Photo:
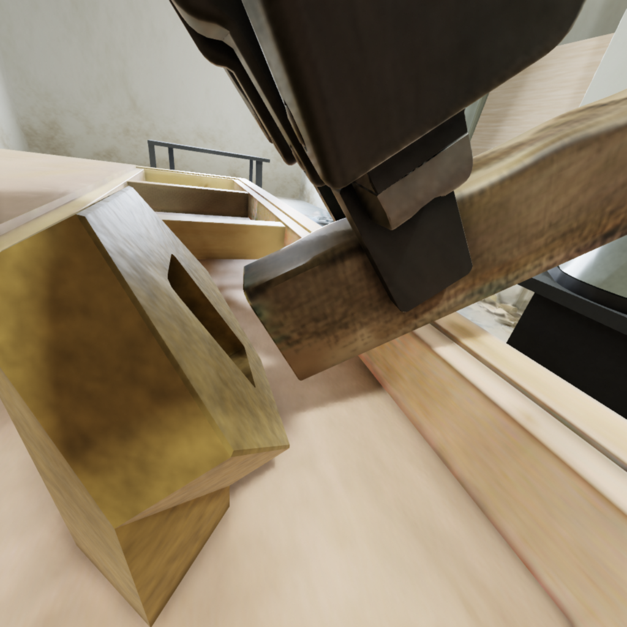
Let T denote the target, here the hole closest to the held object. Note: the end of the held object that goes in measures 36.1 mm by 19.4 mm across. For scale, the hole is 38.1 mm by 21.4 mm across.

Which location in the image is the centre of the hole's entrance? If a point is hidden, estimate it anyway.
(215, 322)
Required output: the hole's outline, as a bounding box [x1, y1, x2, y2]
[166, 251, 256, 389]
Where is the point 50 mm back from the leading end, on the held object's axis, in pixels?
(421, 256)
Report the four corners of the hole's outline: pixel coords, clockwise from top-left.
(171, 251), (244, 346), (256, 389), (166, 281)
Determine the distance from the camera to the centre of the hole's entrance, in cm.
8.2 cm
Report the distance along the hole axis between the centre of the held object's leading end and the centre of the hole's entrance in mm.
12.4 mm
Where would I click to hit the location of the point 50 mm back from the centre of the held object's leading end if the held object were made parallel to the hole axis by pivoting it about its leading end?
(405, 247)
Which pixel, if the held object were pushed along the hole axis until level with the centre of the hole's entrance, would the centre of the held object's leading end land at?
(236, 345)
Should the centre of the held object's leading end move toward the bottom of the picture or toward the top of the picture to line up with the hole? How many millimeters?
Up, 8.9 mm
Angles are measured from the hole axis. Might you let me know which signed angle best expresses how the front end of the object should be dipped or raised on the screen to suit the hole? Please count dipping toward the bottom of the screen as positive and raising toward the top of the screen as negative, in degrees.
+5°
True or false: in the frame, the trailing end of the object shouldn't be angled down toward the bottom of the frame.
True
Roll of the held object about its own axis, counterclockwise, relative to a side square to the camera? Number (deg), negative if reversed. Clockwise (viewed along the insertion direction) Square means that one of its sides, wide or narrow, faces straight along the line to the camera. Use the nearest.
34
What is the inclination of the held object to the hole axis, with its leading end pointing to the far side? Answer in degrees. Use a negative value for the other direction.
8
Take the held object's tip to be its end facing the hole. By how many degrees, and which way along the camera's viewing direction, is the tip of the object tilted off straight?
8° away from the camera
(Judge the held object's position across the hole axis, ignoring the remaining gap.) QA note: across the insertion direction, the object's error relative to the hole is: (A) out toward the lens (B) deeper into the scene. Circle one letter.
B
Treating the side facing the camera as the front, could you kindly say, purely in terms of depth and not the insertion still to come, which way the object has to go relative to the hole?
Toward the front
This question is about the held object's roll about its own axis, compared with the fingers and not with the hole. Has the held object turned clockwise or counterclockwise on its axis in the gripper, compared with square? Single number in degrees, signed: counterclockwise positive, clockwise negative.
-3
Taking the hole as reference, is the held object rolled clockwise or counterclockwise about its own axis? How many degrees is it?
0°
